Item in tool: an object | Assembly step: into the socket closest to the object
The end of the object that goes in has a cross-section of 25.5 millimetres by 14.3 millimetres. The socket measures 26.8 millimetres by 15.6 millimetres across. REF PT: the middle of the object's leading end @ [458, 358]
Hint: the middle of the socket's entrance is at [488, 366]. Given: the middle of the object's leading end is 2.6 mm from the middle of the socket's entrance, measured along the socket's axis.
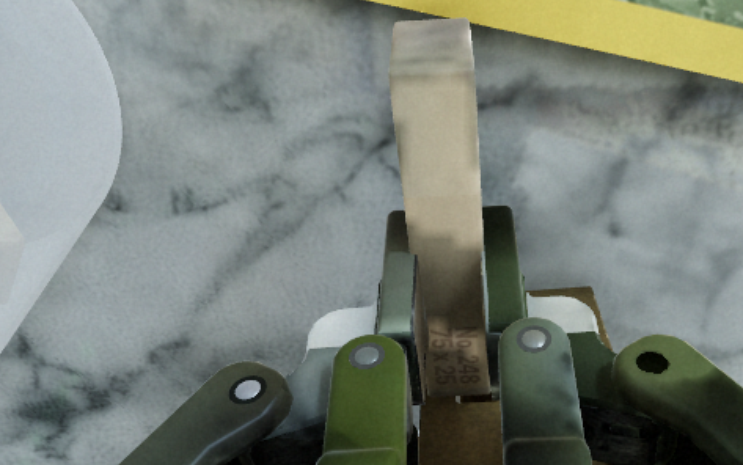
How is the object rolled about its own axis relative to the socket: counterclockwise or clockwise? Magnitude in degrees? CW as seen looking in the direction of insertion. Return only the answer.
0°
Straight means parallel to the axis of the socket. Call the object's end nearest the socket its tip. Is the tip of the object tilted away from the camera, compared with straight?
Yes
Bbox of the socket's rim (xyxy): [454, 333, 526, 404]
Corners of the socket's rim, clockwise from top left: [454, 337], [516, 333], [526, 399], [455, 404]
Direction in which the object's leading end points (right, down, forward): [0.05, 0.78, 0.62]
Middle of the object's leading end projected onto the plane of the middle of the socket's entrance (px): [458, 367]
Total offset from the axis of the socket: 7 mm
